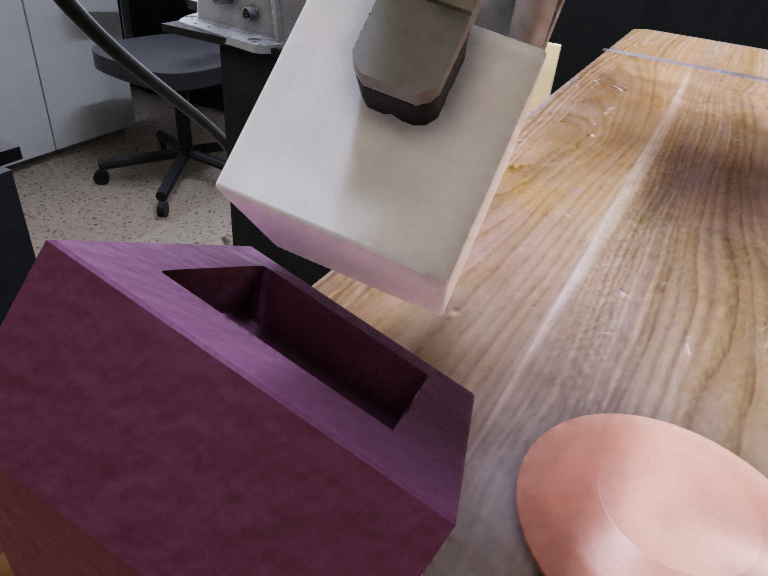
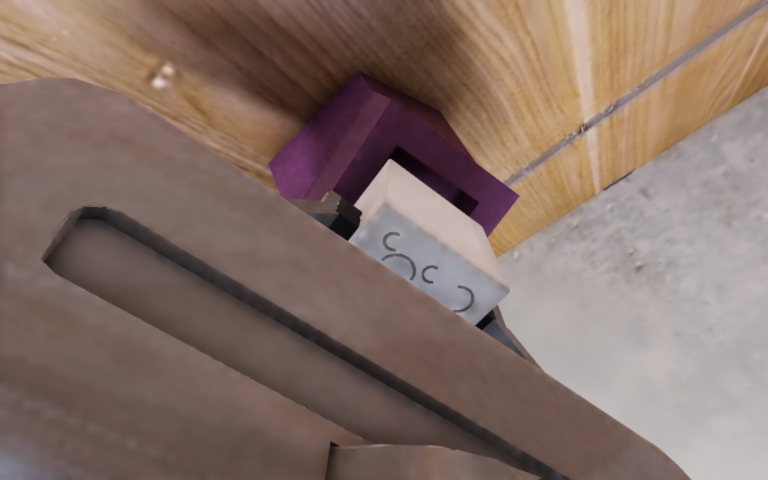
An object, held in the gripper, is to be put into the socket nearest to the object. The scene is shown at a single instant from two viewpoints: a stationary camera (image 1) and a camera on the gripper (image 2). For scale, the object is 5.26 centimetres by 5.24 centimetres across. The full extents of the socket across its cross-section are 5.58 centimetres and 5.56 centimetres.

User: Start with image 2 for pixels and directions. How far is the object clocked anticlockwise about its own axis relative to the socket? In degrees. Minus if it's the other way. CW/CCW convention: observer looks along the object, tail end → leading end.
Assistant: -1
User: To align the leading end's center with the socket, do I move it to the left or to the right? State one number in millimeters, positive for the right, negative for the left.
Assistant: 8
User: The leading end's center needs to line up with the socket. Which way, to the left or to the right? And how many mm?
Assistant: 8 mm right
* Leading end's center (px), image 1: (344, 261)
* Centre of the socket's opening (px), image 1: (316, 331)
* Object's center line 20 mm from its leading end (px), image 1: (377, 188)
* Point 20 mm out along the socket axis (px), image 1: (360, 259)
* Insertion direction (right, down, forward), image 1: [-0.53, 0.84, 0.14]
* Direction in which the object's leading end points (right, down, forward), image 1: [-0.41, 0.91, -0.13]
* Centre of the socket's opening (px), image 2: (407, 221)
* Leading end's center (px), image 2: (401, 236)
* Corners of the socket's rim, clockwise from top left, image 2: (396, 144), (479, 202), (416, 286), (330, 242)
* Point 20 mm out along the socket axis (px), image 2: (421, 238)
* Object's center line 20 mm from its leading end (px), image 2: (401, 256)
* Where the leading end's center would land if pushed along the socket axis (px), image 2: (391, 222)
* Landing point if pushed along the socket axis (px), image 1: (309, 317)
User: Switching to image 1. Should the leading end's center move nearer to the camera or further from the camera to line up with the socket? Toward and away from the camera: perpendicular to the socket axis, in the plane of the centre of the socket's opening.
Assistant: Nearer
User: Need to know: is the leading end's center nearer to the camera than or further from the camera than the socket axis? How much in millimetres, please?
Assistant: 8 mm further
